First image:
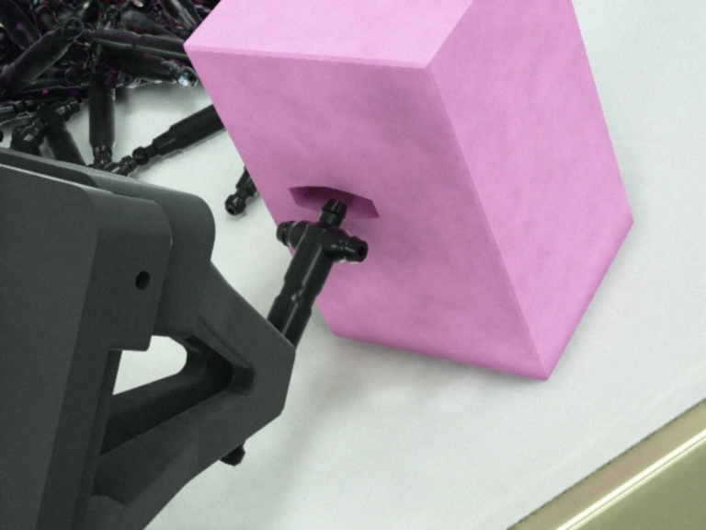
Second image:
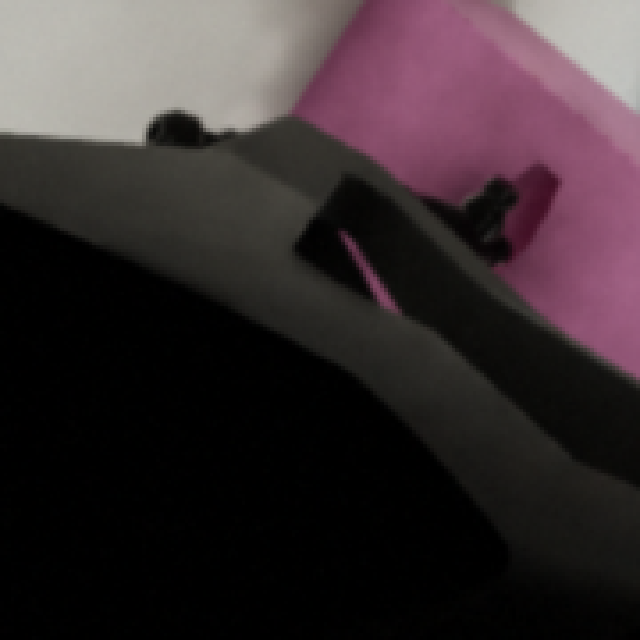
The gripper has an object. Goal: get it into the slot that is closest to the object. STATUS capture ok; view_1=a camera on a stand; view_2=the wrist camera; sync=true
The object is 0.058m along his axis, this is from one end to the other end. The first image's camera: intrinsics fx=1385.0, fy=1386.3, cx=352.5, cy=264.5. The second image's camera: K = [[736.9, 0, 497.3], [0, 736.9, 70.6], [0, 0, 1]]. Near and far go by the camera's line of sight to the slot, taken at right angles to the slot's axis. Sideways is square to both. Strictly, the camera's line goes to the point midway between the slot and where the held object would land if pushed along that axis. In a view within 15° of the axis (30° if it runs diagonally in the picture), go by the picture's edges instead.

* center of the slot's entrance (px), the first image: (333,202)
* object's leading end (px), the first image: (337,203)
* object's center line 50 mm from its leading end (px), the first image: (241,426)
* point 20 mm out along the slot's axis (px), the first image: (285,270)
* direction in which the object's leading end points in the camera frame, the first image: [0.38, -0.90, 0.20]
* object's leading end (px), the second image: (501,251)
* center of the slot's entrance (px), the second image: (509,223)
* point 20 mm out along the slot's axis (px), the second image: (446,232)
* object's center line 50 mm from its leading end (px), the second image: (222,155)
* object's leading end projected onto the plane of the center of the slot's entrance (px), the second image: (507,250)
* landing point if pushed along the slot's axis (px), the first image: (342,196)
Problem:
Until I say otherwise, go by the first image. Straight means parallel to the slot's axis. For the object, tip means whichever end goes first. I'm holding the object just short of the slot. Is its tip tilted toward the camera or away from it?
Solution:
Toward the camera.
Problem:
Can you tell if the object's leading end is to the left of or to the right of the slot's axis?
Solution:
right
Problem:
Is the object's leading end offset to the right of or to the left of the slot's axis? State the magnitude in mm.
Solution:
right, 0.9 mm
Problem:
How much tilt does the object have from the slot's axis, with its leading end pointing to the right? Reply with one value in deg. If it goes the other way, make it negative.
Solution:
-12
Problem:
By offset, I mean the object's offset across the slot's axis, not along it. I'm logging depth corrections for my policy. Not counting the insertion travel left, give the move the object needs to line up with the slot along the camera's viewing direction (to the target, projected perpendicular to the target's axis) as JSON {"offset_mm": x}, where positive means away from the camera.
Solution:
{"offset_mm": 4.1}
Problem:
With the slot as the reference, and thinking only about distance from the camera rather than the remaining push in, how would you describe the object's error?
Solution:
Closer to the camera than the target
